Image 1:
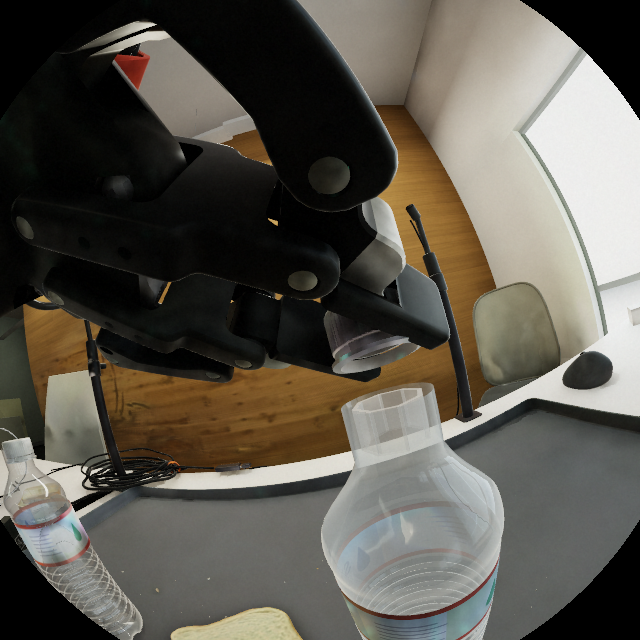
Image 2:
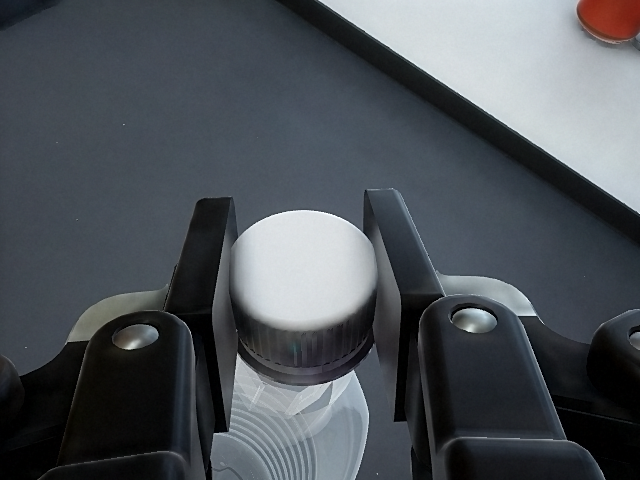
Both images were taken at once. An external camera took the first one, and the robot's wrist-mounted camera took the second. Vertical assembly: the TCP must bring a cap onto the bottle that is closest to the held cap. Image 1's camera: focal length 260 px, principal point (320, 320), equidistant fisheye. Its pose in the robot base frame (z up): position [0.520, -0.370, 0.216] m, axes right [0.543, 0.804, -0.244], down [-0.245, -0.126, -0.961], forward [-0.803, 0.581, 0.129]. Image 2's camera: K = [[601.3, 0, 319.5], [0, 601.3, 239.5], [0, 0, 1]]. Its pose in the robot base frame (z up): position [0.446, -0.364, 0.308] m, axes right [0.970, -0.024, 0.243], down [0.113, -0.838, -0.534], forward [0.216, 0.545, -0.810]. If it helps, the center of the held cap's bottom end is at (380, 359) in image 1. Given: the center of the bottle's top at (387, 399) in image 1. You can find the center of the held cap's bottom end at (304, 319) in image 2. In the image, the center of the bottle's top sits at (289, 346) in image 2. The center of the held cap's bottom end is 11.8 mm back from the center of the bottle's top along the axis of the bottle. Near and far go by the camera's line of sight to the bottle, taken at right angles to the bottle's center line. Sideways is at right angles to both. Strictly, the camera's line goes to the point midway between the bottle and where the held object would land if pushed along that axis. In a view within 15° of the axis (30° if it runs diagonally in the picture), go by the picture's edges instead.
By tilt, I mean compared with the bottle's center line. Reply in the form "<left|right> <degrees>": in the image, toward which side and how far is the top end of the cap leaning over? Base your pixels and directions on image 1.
left 3
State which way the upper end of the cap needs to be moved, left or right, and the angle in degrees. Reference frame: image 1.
Right, 3 degrees
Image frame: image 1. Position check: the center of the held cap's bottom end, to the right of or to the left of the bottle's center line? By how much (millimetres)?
right, 0.5 mm
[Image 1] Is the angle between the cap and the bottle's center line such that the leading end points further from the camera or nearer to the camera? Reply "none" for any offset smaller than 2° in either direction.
nearer
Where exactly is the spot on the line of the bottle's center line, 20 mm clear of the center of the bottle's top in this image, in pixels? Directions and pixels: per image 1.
(371, 332)
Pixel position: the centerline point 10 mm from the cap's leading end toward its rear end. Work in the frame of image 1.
(369, 327)
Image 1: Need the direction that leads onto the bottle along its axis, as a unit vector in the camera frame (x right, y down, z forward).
[0.24, 0.96, -0.13]
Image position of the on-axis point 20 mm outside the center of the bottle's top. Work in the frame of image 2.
(312, 301)
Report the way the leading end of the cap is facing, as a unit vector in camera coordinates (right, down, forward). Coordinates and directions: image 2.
[0.00, 0.67, 0.74]
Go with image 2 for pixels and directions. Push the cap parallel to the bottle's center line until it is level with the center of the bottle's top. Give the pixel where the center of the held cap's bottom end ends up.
(290, 345)
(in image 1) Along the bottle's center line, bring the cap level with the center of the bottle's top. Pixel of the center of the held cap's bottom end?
(389, 398)
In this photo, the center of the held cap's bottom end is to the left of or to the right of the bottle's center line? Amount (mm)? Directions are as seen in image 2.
right, 0.1 mm
